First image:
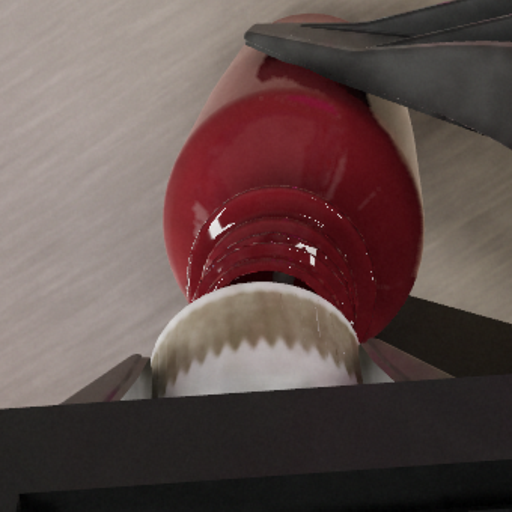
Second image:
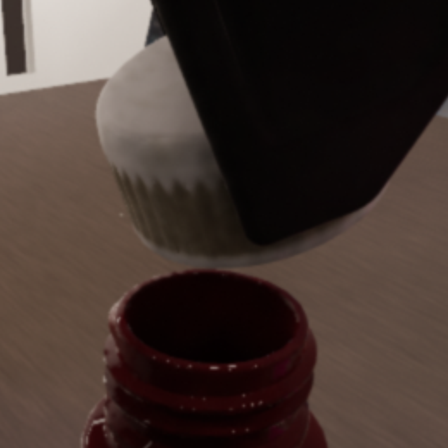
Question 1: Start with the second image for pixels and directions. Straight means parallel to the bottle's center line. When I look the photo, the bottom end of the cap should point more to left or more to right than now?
left

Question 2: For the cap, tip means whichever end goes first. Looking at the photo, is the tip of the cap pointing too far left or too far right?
It's pointing too far right.

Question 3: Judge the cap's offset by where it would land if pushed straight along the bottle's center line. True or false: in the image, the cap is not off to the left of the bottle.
True

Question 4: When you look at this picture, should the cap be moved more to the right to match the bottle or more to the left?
left

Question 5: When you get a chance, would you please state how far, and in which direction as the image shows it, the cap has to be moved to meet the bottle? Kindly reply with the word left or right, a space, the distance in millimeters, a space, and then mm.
left 4.3 mm

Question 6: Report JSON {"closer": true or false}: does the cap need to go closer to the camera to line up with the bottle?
{"closer": true}

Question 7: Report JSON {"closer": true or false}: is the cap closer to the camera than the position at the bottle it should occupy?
{"closer": false}

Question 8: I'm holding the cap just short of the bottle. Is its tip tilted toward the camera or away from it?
Away from the camera.

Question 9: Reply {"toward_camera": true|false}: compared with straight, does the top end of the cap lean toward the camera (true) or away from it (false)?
{"toward_camera": true}
